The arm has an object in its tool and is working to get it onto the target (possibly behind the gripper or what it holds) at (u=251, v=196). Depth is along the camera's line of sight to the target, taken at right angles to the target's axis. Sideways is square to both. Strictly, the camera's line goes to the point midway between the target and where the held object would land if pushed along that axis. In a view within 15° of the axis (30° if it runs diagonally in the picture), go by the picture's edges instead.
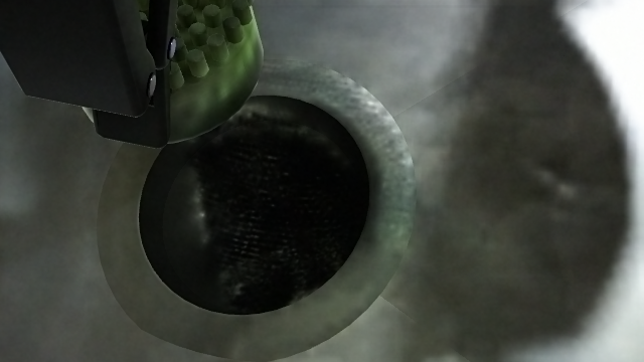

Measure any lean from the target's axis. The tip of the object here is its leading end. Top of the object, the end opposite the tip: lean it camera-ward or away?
Camera-ward
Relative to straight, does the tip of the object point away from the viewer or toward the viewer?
toward
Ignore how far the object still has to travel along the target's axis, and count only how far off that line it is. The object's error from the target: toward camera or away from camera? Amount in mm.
Away from camera, 37.6 mm.
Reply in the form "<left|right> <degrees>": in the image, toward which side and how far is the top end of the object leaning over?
right 8
